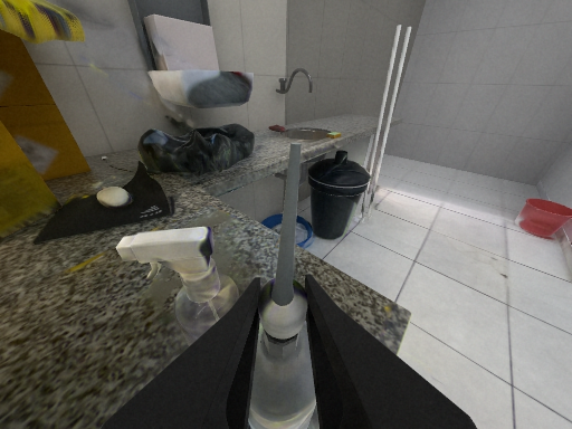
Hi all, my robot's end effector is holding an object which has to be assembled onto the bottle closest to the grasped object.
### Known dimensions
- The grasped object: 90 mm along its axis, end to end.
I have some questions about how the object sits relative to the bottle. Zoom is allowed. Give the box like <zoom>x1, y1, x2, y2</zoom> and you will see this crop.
<zoom>200, 170, 410, 380</zoom>
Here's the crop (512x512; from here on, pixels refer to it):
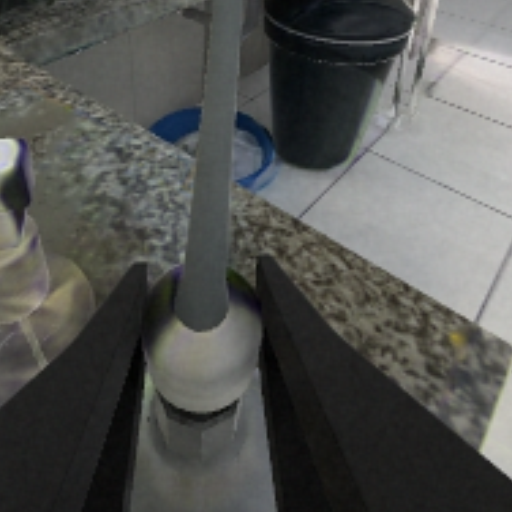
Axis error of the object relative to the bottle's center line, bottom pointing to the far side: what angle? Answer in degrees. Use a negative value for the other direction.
+10
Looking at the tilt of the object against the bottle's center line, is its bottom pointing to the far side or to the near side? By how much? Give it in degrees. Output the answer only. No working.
far side, 10 deg
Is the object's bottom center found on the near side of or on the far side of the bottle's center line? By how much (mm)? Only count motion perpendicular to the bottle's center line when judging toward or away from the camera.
far side, 5.0 mm
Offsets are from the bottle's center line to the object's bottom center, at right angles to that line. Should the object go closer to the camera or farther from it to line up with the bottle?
Closer
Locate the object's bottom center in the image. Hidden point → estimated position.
(201, 350)
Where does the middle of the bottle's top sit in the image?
(199, 381)
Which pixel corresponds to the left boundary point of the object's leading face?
(146, 348)
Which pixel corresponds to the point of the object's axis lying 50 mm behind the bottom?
(202, 228)
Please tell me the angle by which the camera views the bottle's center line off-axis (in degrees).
27 deg
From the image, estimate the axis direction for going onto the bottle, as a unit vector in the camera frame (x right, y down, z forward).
[-0.03, 0.83, 0.55]
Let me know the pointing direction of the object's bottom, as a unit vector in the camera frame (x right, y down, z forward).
[-0.01, 0.72, 0.69]
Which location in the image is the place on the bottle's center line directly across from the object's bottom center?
(199, 372)
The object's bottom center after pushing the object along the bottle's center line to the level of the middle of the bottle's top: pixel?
(201, 359)
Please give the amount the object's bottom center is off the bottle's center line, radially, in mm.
5.0 mm
